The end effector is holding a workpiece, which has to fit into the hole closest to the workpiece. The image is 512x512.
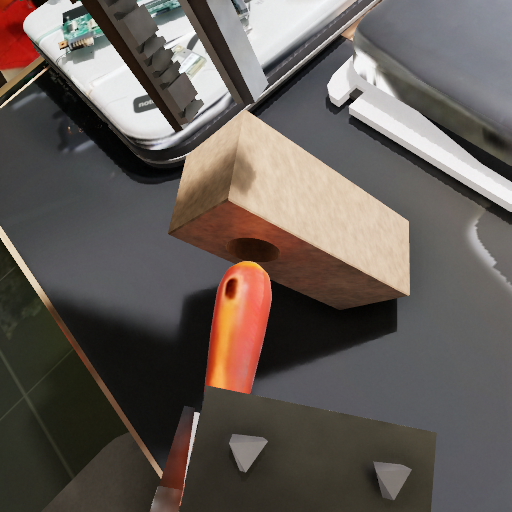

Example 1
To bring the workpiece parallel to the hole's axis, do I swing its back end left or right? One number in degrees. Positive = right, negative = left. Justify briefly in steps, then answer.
Leading end at [249, 265]
30 mm back along its center line: [236, 340]
If it were straight, that would be at [238, 340]
The difference has a component of 2.1 px left
At about 2.77 px/mm, that's 2.1 / 2.77 = 0.8 mm
Its back end leans asin(0.8 / 30) = 2° that way, so its leading end points right
Answer: 2
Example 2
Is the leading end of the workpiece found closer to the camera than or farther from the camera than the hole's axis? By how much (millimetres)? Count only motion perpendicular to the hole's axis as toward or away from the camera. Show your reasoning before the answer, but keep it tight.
Leading end at [249, 265], hole at [252, 250]
Gap along the axis ≈ 8.3 mm
Pushed straight in, it lands at [252, 246]
Its miss has a component of 4.6 px closer to the camera
Scale that way ≈ 1.07 px/mm
Offset = 4.6 / 1.07 = 4.3 mm
Answer: closer, 4.3 mm
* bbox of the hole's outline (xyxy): [225, 237, 280, 262]
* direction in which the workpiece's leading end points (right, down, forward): [0.16, -0.90, 0.41]
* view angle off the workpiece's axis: 67°
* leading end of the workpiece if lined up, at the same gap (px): [250, 269]
